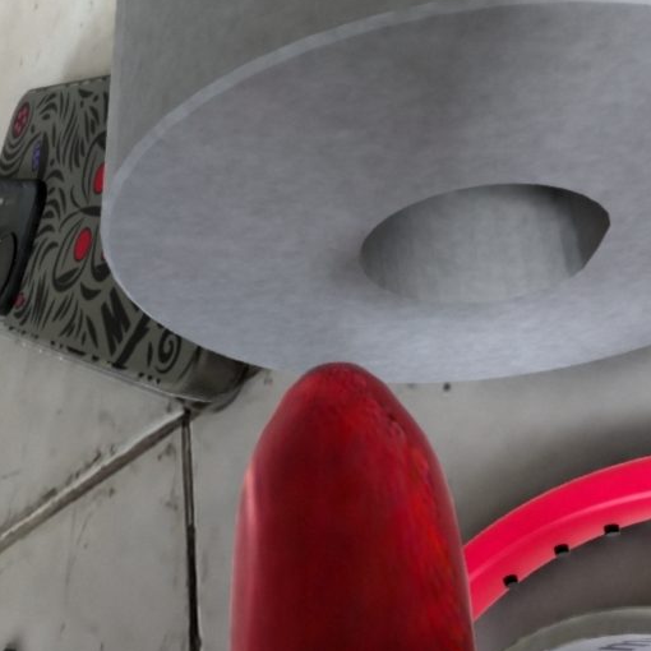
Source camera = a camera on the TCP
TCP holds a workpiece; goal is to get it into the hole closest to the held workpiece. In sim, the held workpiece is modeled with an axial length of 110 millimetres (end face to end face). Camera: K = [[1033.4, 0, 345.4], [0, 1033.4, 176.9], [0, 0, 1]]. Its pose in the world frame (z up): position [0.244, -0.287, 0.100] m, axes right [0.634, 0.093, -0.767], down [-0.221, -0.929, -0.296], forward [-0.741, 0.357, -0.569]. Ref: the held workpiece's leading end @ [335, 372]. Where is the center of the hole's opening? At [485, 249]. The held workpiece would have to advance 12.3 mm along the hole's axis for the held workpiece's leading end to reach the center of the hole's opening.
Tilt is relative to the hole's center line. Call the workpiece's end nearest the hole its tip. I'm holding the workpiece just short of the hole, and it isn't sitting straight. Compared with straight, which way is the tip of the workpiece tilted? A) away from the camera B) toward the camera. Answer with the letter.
A
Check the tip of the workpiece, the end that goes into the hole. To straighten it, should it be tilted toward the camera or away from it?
Toward the camera
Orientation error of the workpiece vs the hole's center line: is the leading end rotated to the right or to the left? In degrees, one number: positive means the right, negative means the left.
-1
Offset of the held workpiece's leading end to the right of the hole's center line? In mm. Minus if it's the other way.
-16.0
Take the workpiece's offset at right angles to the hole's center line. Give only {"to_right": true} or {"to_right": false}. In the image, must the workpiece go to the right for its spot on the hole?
{"to_right": true}
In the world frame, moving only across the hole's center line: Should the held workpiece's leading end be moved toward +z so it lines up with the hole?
No
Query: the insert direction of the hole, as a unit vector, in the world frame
[-0.24, 0.97, 0.00]
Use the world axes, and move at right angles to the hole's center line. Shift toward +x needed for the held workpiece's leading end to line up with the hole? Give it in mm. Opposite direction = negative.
9.9
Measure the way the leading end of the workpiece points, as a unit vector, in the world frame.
[-0.28, 0.96, -0.02]
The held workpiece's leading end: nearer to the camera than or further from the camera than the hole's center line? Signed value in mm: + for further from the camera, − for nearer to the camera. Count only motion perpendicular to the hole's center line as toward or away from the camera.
-1.7
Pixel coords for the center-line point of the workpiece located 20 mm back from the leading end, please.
[350, 591]
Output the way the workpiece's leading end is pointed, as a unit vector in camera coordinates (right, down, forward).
[-0.07, -0.82, 0.57]
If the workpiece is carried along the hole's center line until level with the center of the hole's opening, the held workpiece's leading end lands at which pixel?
[328, 257]
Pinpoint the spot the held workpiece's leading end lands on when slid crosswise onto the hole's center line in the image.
[502, 362]
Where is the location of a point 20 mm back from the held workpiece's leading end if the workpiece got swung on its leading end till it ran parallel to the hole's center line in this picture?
[348, 594]
